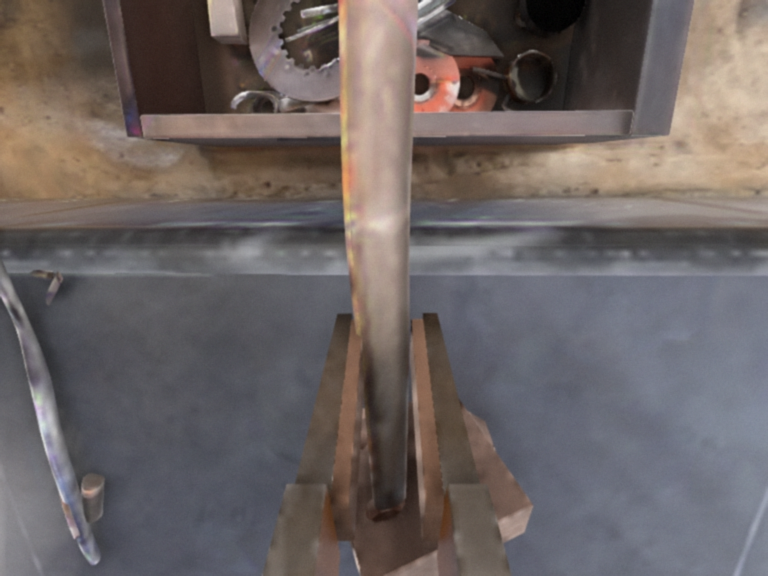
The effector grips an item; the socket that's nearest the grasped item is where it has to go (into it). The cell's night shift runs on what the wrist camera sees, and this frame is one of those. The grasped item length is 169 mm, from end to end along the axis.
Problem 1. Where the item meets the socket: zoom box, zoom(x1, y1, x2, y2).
zoom(330, 410, 470, 550)
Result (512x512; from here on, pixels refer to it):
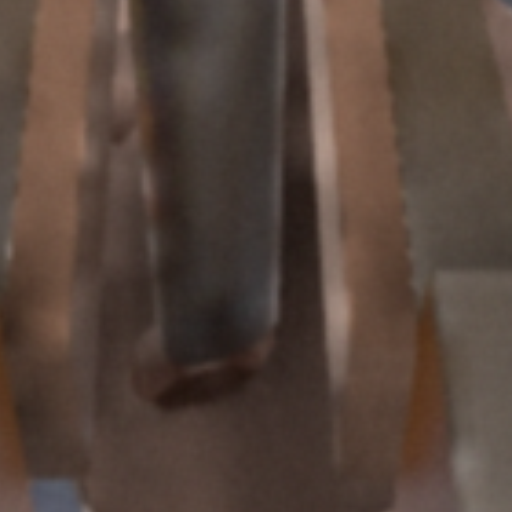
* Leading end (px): [218, 341]
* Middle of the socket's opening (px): [200, 352]
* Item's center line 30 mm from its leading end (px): [214, 73]
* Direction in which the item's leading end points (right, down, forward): [0.02, 0.92, 0.40]
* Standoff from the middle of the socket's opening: 2.8 mm
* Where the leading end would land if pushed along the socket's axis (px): [219, 357]
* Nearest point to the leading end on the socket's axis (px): [199, 336]

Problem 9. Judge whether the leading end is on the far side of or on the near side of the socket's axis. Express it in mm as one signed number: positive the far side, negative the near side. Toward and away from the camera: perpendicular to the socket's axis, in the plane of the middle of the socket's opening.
-0.6

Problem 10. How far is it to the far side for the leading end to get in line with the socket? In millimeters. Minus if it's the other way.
0.6

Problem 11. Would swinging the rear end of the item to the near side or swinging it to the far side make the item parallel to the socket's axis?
Near side

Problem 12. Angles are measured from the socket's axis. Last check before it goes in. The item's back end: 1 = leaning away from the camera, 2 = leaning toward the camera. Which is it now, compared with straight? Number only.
1

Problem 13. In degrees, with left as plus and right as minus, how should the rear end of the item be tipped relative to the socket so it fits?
+3°
